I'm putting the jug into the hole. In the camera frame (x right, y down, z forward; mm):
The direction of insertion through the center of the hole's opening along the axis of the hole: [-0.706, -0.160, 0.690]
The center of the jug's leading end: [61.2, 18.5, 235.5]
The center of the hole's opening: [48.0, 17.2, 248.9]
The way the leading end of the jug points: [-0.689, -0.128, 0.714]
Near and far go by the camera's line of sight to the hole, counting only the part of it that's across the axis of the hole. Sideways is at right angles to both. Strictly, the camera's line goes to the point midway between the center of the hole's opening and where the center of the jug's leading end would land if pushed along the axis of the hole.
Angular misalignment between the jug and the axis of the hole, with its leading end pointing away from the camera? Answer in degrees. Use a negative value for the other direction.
2

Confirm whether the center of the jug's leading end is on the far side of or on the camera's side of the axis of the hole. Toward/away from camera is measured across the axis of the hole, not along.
camera's side

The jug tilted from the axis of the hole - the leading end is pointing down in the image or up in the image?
down

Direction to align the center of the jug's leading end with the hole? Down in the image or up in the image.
down
